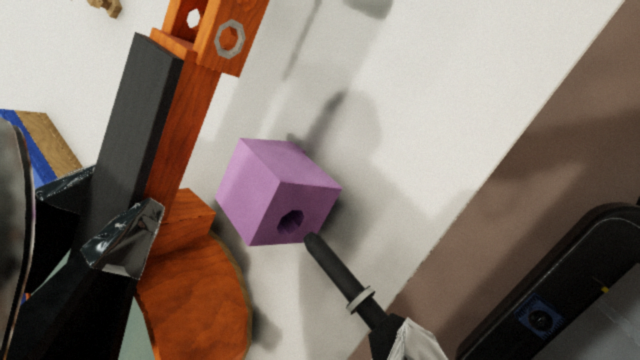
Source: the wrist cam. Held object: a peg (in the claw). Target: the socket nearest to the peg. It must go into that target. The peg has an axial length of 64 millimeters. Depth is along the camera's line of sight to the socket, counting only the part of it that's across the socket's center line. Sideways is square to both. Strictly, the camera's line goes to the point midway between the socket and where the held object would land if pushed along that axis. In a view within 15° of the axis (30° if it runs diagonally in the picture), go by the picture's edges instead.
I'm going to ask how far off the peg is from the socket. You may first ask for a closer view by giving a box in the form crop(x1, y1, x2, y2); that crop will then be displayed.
crop(250, 200, 380, 330)
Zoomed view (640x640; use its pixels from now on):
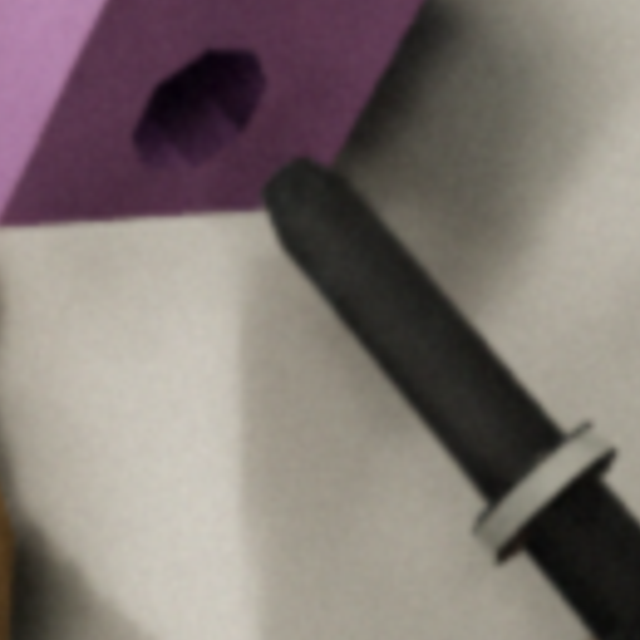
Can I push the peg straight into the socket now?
Not yet. Swing the peg's back end 13° closer to the camera, pivoting on its leading end. Then slide it straight in.
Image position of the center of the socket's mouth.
[200, 110]
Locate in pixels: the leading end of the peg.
[283, 176]
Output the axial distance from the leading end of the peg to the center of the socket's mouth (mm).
11 mm
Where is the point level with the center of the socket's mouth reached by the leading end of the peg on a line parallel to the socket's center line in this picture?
[207, 88]
